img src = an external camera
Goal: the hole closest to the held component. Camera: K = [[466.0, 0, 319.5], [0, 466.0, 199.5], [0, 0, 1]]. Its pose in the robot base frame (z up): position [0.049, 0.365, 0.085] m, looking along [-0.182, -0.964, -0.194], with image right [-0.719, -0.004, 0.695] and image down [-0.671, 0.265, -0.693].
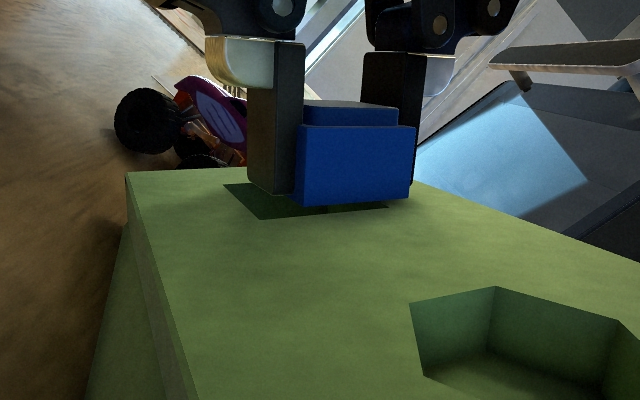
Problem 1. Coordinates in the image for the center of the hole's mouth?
[300, 195]

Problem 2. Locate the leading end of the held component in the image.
[329, 187]

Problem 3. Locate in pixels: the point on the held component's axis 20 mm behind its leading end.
[334, 117]

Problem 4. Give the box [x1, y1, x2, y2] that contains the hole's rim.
[222, 177, 390, 220]

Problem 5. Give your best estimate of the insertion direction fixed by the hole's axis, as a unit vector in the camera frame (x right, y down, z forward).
[-0.04, 0.96, 0.27]

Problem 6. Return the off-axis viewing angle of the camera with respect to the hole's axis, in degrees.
75°

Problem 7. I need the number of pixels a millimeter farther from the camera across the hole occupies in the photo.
0.9

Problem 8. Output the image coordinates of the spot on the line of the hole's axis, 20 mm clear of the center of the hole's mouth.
[303, 123]

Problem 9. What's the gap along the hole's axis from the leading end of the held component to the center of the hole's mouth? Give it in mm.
1.5 mm

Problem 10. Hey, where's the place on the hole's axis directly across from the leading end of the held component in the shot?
[301, 190]

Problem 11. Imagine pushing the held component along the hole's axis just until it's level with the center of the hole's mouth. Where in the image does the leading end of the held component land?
[329, 192]

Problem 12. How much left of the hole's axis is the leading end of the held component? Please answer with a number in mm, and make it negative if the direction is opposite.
-8.0

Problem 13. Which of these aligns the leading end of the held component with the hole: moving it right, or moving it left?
Left

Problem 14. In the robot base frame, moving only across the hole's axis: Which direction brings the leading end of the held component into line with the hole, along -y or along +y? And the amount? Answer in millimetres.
+y, 4.2 mm

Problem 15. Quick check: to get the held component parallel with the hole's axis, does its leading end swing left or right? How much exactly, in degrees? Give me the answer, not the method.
Right, 1°

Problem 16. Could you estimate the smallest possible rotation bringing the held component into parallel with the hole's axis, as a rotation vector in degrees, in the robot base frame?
[0, 1, 0]

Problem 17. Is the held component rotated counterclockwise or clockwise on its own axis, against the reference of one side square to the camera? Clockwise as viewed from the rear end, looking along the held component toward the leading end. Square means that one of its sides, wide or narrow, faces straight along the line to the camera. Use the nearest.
Counterclockwise

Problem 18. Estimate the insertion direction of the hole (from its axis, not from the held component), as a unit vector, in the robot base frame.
[-0.66, 0.00, -0.75]

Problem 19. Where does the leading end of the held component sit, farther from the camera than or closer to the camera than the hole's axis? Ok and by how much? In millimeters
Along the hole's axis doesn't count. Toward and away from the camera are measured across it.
Farther, 4.2 mm

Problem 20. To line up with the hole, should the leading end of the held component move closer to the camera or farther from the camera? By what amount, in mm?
Closer, 4.2 mm

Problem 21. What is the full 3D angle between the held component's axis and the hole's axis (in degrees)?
1°
